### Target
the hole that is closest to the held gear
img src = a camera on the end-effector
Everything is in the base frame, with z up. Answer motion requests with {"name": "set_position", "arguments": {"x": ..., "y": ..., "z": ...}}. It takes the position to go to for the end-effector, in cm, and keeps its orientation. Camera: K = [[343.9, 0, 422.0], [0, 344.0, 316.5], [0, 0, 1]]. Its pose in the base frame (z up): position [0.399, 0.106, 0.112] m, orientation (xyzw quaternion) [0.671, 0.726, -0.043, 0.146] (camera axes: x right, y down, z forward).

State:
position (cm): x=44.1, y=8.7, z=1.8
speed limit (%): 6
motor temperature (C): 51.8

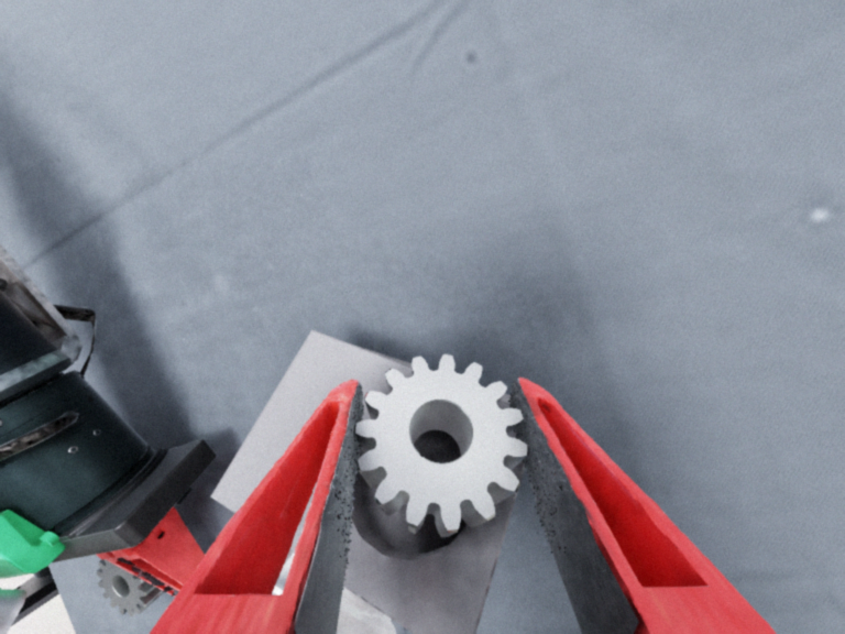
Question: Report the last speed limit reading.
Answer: 6%
